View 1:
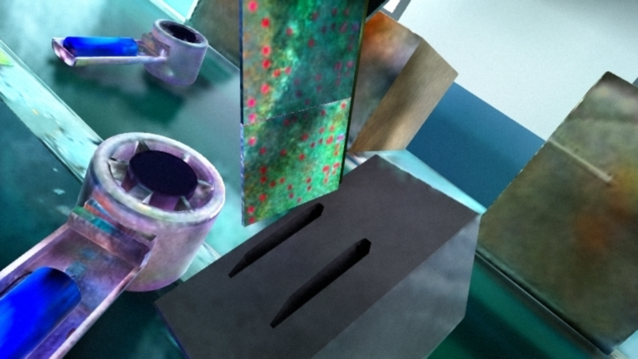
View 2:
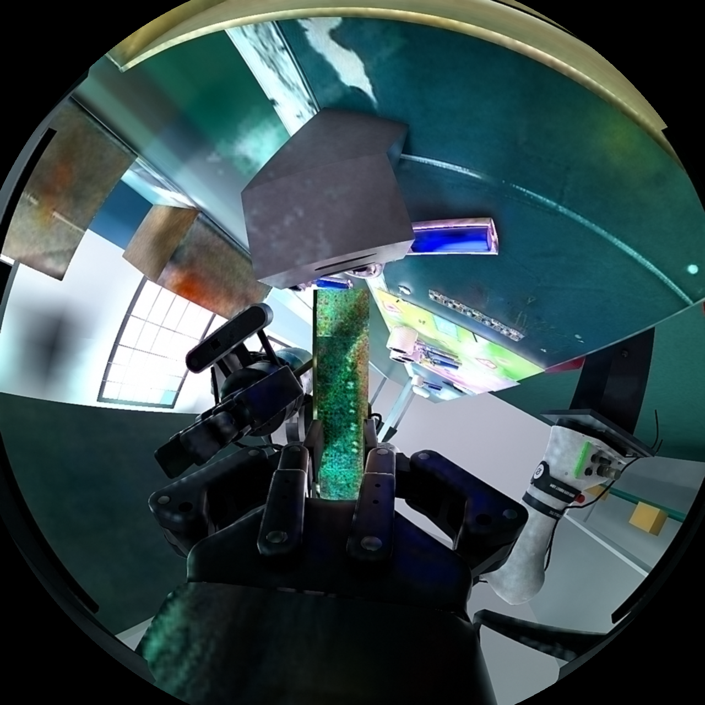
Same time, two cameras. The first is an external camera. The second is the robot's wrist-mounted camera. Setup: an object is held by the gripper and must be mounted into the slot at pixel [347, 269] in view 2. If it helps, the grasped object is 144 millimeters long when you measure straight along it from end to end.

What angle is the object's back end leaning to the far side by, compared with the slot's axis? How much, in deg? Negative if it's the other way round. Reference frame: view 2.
-3
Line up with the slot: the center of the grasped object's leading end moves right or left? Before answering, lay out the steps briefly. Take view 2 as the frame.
Leading end at x=341, y=289, slot at x=347, y=269
Gap along the axis ≈ 11.4 mm
Pushed straight in, it lands at x=336, y=271
Its miss has a component of 11.2 px left
Scale that way ≈ 1.65 px/mm
Offset = 11.2 / 1.65 = 6.8 mm
Final answer: Right
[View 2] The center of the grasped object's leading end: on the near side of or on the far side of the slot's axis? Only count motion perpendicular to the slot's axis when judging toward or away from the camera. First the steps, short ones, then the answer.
View 2: leading end at x=341, y=289, slot at x=347, y=269
View 1: leading end at x=294, y=201, slot at x=277, y=237
Let g be the gap along the axis, d the offset away from view 2's camera, and s the offset to the right in view 2
s ≈ -6.8 mm
In view 2 it looks 10.6 mm out along the axis: 0.98 g + 0.21 d = 10.6
In view 1 it looks 7.8 mm out along the axis: 0.68 g + 0.68 d - 0.27 s = 7.8
Solving: g = 11.4 mm, d = -2.6 mm
Final answer: Near side
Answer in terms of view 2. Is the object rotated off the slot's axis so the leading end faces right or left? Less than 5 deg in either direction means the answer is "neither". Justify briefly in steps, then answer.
Leading end at x=341, y=289
50 mm back along its center line: x=340, y=372
If it were straight, that would be at x=361, y=370
The difference has a component of 20.6 px left
At about 1.66 px/mm, that's 20.6 / 1.66 = 12.4 mm
Its back end leans asin(12.4 / 50) = 14° that way, so its leading end points right
Final answer: Right
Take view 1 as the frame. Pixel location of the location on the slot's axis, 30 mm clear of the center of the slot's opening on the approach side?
x=252, y=155
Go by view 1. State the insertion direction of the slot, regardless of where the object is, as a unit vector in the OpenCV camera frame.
[0.13, 0.74, 0.66]
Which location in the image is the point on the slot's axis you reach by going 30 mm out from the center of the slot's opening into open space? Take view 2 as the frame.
x=359, y=316
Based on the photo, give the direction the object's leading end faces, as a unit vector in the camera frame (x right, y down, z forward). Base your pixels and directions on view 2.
[0.01, -1.00, -0.05]
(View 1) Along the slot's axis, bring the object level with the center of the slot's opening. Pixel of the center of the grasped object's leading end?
x=301, y=229
